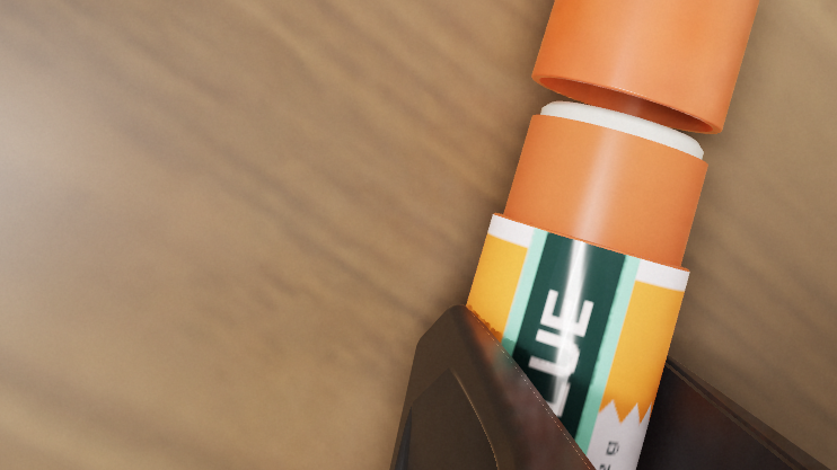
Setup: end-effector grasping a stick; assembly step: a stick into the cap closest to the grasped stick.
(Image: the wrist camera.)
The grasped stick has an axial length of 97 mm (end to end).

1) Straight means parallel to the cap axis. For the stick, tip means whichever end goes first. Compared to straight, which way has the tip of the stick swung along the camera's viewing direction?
Away from the camera
